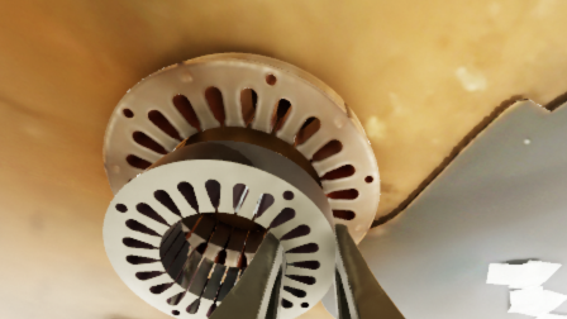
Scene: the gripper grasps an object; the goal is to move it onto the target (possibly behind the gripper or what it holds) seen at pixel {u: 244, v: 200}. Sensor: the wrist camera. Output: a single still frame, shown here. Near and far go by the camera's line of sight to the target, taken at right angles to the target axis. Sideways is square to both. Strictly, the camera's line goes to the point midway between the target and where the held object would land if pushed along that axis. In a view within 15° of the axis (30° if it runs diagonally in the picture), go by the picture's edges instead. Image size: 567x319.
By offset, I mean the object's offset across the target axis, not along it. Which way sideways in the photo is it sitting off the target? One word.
right
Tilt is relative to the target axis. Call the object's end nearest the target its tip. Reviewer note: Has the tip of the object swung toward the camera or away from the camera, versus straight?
The tip has swung 5° away from the camera.
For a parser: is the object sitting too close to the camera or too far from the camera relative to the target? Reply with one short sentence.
It is too far from the camera.
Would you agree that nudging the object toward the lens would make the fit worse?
No
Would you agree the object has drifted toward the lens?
No
